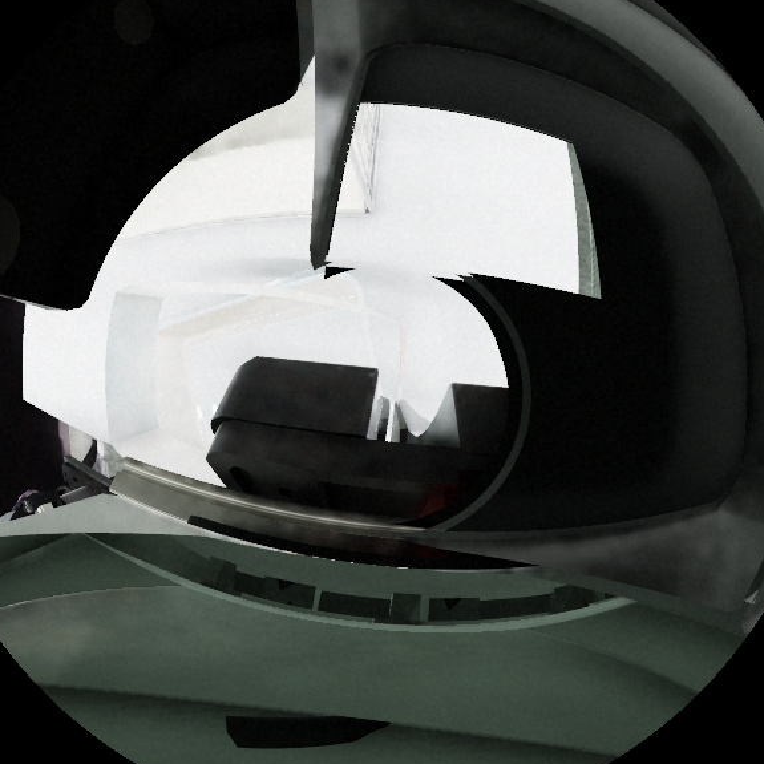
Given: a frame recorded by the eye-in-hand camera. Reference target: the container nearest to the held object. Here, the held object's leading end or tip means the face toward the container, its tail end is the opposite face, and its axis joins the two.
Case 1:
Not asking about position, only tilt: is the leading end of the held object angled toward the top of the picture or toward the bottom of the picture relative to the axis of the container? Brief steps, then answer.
Leading end at (254, 384)
50 mm back along its center line: (208, 399)
If it were straight, that would be at (208, 394)
The difference has a component of 4.4 px toward the bottom of the picture
At about 2.03 px/mm, that's 4.4 / 2.03 = 2.2 mm
Its tail end leans asin(2.2 / 50) = 3° that way, so its leading end points toward the top of the picture
=> Up

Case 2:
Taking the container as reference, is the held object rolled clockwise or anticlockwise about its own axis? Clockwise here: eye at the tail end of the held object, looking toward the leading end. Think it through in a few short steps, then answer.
Across its leading end, its midline runs from (251, 466) to (264, 294)
Matched to the container, that would run from (275, 468) to (238, 297)
So it's rolled about 19° clockwise
=> Clockwise

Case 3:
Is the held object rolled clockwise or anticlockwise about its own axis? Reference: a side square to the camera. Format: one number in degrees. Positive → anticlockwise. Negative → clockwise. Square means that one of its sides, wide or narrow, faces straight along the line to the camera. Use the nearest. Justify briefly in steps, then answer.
Across its leading end, its midline runs from (251, 466) to (264, 294)
Square to the camera, that would run from (282, 467) to (232, 300)
So it's rolled about 24° clockwise
=> -24

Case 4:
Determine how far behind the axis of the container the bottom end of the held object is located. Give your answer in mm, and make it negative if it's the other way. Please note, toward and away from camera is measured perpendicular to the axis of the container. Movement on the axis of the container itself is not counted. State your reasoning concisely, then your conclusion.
Leading end at (254, 384), container at (236, 390)
Gap along the axis ≈ 5.6 mm
Pushed straight in, it lands at (258, 383)
Its miss has a component of 23.1 px toward the viewer
Scale that way ≈ 1.28 px/mm
Offset = 23.1 / 1.28 = 18.0 mm
=> -18.0
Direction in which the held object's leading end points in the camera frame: [0.13, -0.09, 0.99]
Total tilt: 2°
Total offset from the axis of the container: 18.1 mm
